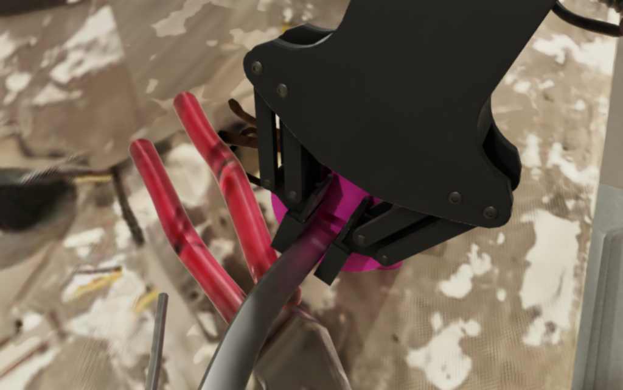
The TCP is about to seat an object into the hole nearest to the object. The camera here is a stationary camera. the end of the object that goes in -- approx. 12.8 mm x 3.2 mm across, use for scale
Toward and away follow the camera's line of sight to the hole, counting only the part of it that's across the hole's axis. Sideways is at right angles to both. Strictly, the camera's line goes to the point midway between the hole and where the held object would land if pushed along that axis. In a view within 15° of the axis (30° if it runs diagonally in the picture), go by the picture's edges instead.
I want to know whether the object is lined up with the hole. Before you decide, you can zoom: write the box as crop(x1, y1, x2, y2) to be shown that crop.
crop(240, 160, 400, 320)
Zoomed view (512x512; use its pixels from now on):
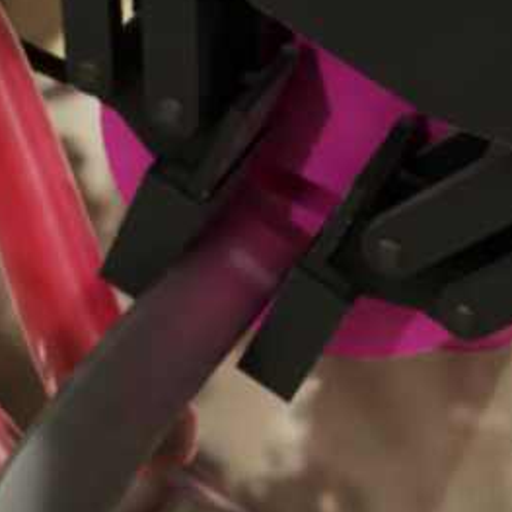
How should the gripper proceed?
Tilt the object's tail end 3 degrees to the left and 8 degrees away from the viewer, pivoting on its leading end. Roll it 14 degrees anticlockwise, as seen from its tail end. Shift the object 3.9 mm toward the viewer. Then slide it straight in.
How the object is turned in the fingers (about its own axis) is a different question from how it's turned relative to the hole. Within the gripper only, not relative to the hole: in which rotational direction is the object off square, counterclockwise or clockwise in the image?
Clockwise
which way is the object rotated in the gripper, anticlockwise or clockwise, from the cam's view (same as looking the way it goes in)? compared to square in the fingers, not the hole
clockwise
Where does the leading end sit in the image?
(262, 231)
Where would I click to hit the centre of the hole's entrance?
(291, 186)
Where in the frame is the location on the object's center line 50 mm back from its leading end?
(88, 505)
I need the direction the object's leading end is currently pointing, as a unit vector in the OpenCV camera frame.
[0.36, -0.48, 0.80]
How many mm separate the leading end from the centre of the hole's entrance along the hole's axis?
5.5 mm
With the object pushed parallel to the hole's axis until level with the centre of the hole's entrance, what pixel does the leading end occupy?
(281, 205)
